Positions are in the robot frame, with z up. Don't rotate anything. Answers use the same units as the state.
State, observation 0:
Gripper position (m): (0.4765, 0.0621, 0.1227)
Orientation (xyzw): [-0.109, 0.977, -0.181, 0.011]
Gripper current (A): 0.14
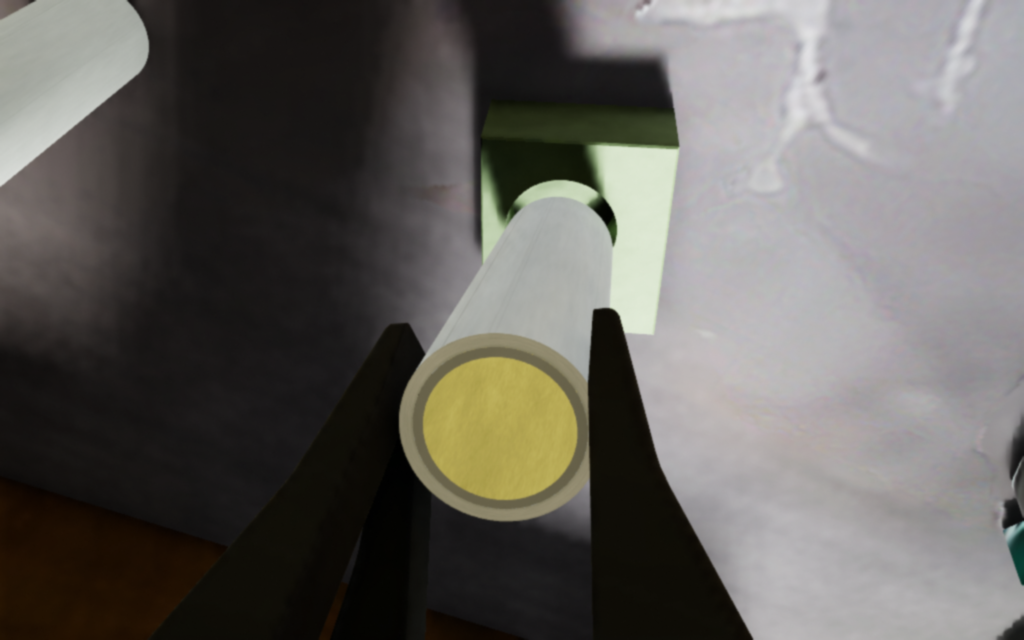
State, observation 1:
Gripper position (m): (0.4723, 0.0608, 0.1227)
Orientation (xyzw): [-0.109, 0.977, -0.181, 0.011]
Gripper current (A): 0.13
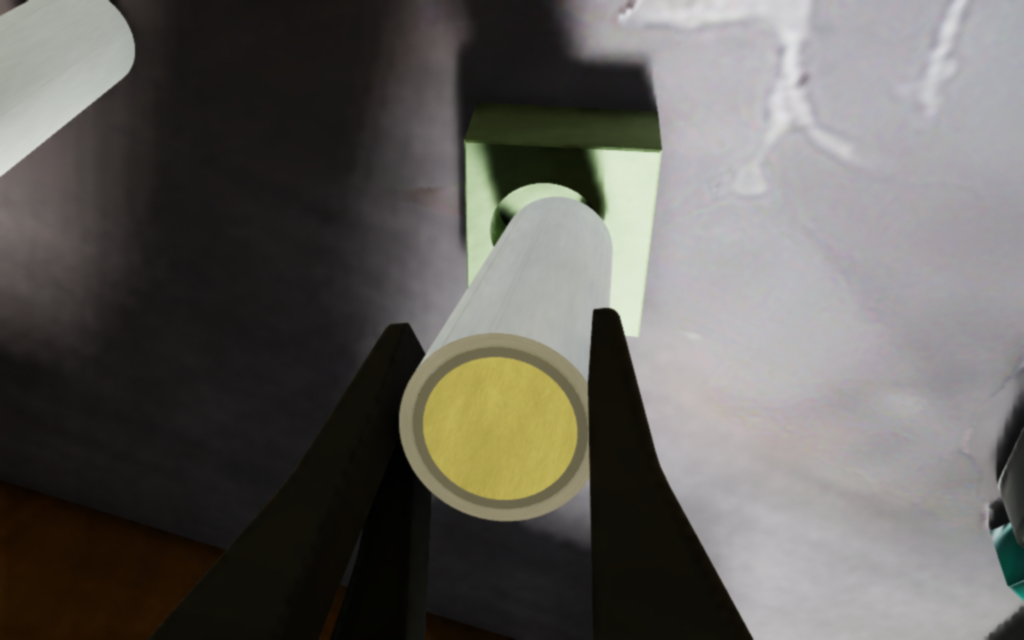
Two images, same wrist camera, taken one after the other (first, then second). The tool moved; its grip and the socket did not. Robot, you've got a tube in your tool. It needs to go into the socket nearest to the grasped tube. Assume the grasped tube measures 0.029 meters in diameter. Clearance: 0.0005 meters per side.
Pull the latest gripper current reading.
0.13 A
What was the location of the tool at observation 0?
(0.4765, 0.0621, 0.1227)
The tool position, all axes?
(0.4723, 0.0608, 0.1227)
